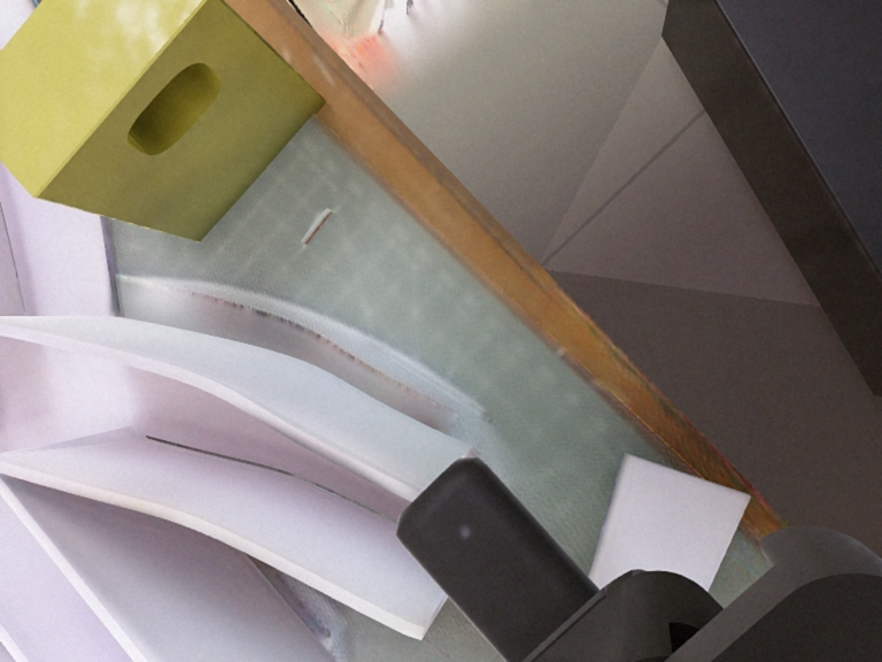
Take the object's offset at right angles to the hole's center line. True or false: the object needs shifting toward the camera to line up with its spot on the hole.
False
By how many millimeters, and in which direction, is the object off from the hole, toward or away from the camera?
1 mm toward the camera
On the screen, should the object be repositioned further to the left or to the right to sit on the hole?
It should be repositioned further to the right.
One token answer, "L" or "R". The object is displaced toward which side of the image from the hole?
L
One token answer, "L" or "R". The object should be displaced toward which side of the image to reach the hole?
R
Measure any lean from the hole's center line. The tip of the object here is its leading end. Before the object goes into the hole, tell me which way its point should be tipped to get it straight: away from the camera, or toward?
Toward
